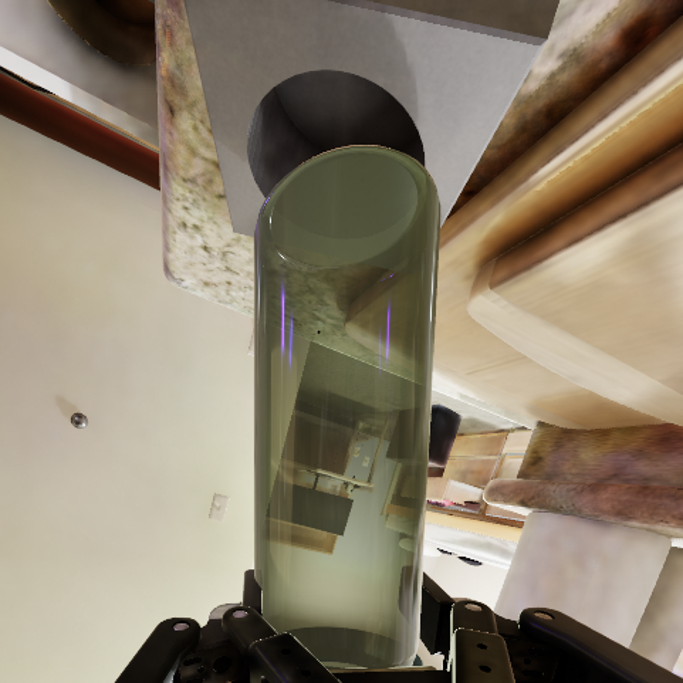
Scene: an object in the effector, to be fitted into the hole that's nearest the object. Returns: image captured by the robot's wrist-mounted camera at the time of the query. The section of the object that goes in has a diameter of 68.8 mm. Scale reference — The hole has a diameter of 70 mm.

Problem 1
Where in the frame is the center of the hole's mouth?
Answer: (332, 174)
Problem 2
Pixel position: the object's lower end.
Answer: (342, 219)
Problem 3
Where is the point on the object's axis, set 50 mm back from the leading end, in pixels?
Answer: (339, 355)
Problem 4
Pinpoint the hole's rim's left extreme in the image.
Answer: (246, 148)
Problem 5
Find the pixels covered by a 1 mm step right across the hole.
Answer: 2.5
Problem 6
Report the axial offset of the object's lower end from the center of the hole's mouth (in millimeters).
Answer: 19.2 mm
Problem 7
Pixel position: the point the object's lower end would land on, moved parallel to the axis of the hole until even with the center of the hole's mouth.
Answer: (357, 164)
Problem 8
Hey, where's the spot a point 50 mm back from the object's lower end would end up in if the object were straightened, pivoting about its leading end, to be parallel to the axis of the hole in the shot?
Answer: (308, 354)
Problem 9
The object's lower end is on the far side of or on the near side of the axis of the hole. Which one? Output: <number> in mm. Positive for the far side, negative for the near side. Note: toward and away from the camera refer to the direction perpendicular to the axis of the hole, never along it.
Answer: -7.2
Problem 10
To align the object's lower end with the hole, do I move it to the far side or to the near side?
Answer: Far side
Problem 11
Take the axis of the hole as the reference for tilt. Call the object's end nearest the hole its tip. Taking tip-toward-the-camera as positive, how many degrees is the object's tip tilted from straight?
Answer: -3 degrees
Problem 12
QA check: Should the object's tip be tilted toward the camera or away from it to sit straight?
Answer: The tip should be tilted 3° toward the camera.
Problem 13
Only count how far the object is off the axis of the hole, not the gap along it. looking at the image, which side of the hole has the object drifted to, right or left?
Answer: right
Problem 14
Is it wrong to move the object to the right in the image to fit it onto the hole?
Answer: Yes
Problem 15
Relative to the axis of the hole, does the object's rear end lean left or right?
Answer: Right
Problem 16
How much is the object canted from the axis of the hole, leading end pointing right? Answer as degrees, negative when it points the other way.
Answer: -14
